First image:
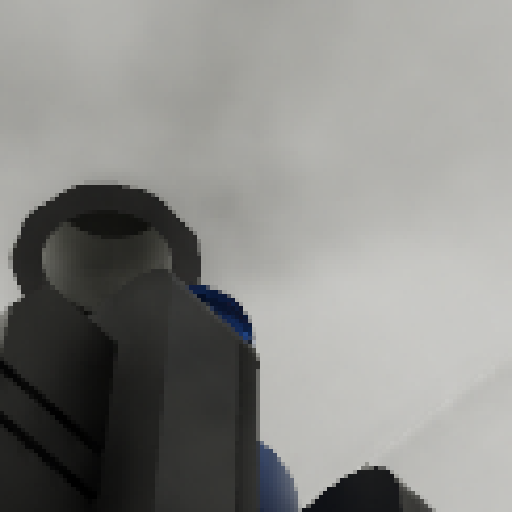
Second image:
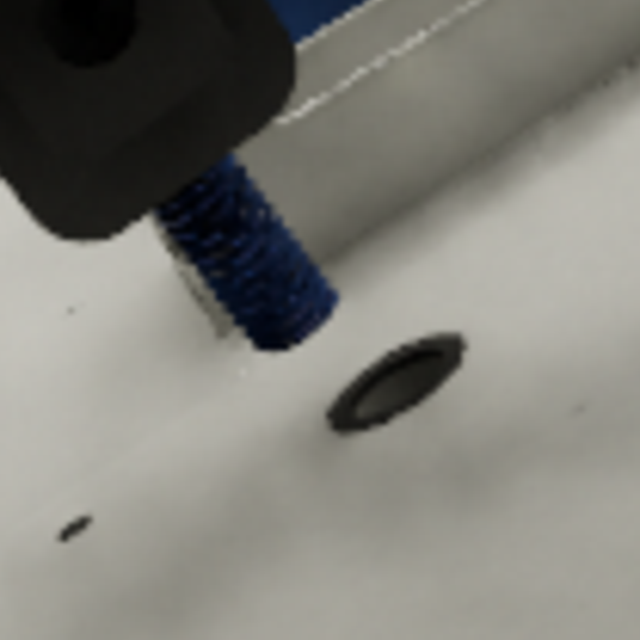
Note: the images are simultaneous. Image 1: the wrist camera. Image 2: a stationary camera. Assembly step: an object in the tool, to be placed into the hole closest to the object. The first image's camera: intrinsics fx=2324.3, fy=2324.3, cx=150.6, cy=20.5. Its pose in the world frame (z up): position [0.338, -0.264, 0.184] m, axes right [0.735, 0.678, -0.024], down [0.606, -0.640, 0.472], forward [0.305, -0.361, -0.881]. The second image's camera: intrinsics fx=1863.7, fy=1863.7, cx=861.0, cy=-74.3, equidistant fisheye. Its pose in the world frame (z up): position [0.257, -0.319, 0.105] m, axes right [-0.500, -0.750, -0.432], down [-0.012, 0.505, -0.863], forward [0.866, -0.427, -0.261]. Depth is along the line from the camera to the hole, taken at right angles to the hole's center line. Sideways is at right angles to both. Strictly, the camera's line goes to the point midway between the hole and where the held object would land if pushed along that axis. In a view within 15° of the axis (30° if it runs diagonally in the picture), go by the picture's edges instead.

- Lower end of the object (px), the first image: (192,334)
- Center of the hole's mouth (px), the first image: (106,266)
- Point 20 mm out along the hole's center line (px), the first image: (92,456)
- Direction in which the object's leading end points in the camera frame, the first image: [0.02, -0.37, 0.93]
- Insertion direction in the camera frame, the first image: [0.02, -0.47, 0.88]
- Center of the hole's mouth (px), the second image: (395,382)
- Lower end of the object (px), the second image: (297,323)
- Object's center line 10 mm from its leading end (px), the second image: (223,225)
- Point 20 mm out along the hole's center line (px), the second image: (259,165)
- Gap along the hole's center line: 6.9 mm
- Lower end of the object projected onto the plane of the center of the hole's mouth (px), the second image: (343,393)
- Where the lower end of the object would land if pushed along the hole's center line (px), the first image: (192,273)
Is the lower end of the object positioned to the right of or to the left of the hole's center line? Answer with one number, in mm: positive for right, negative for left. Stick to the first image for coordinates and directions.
+5.8
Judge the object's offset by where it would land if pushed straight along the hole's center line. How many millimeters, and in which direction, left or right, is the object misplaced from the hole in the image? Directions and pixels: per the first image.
5.8 mm, right
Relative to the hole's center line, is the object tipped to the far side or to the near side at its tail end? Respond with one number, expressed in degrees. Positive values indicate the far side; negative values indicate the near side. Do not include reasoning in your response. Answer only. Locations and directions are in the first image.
-7
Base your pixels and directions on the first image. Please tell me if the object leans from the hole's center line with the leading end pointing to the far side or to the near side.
Far side
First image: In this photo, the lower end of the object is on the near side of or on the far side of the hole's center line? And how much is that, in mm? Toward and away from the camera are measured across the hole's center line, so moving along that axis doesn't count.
0.2 mm to the far side
